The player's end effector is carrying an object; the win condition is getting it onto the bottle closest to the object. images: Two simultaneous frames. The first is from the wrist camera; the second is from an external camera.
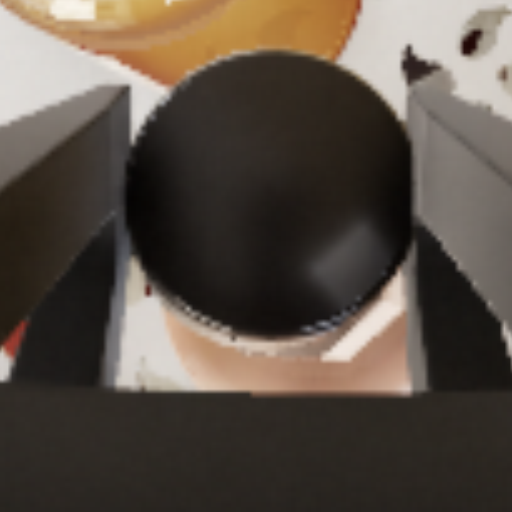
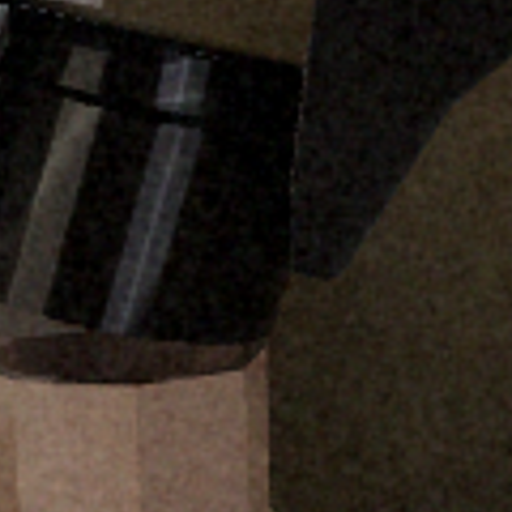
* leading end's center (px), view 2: [102, 287]
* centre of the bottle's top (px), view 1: [286, 258]
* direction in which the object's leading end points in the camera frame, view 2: [-0.22, 0.98, -0.01]
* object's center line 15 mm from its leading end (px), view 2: [144, 87]
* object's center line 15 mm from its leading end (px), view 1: [261, 201]
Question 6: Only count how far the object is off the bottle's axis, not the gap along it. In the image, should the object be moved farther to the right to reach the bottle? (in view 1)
Yes
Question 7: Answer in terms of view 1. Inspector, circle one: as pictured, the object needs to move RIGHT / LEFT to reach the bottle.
Right
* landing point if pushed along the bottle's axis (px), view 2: [104, 339]
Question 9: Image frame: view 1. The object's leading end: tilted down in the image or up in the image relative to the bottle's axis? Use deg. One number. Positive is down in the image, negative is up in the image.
0
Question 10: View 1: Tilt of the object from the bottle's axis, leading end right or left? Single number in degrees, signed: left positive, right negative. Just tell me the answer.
+13
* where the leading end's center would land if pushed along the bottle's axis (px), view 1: [270, 223]
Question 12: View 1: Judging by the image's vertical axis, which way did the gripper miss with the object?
Up
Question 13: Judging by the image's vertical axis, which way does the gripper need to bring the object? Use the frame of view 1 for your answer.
Down
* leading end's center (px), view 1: [262, 220]
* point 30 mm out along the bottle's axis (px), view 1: [210, 231]
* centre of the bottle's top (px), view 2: [114, 351]
